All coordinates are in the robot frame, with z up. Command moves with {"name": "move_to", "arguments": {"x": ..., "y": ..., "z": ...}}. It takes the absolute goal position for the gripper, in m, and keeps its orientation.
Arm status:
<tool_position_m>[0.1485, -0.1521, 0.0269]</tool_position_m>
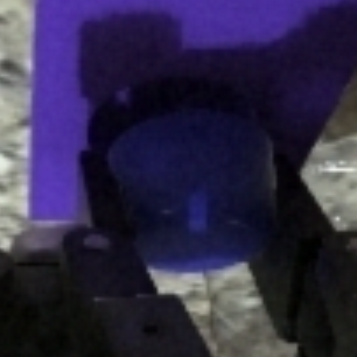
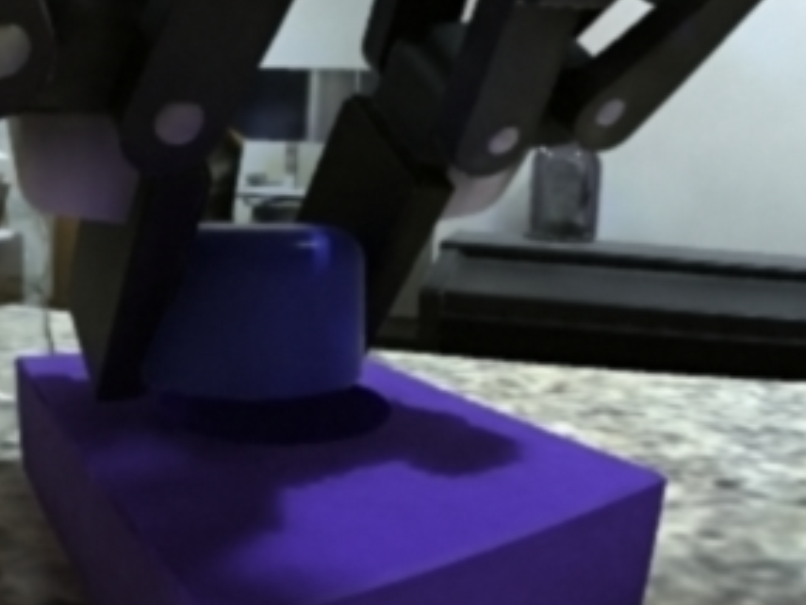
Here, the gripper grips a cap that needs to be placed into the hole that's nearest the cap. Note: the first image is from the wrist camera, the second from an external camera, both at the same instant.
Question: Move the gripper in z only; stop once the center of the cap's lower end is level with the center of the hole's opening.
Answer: {"name": "move_to", "arguments": {"x": 0.1485, "y": -0.1521, "z": 0.0223}}
